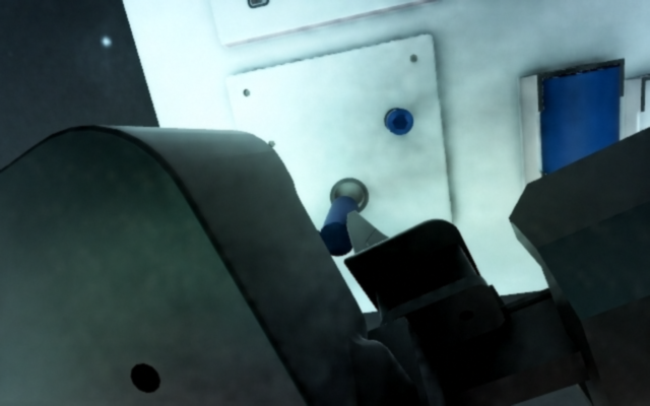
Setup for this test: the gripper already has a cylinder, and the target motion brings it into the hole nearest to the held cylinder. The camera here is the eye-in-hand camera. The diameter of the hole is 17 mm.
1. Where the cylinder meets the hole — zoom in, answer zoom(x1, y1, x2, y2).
zoom(300, 150, 410, 260)
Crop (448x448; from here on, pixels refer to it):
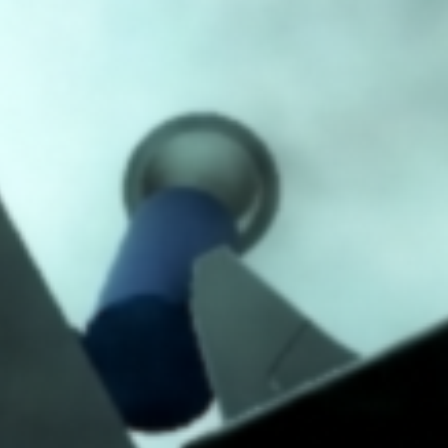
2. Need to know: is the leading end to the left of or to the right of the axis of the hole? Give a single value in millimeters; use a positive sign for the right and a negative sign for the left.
-2.4
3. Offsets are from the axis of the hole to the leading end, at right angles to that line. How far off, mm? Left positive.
2.4 mm
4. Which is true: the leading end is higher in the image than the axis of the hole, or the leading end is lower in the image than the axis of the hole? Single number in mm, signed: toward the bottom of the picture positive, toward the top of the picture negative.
6.6
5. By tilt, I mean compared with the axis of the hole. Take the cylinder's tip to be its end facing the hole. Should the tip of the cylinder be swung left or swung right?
It should be swung left.
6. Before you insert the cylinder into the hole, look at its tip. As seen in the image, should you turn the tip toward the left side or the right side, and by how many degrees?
The left side, 3 degrees
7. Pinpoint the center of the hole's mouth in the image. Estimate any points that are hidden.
(200, 190)
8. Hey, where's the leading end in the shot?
(182, 241)
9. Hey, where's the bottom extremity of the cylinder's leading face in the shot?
(182, 296)
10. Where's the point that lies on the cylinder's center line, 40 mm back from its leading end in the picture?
(157, 337)
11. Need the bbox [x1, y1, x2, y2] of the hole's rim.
[140, 130, 261, 249]
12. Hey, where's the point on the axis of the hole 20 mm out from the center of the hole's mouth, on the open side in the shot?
(199, 229)
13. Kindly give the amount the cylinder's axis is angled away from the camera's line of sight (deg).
16°
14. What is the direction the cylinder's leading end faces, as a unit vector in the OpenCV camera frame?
[0.12, -0.26, 0.96]
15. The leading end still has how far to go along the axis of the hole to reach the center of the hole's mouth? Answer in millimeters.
Unclear from nearly end-on: probably 0 to 19 mm. A look from the side would help.
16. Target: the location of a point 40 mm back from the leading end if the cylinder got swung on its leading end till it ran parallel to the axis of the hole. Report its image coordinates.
(176, 339)
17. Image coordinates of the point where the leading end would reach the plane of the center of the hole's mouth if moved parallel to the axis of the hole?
(183, 235)
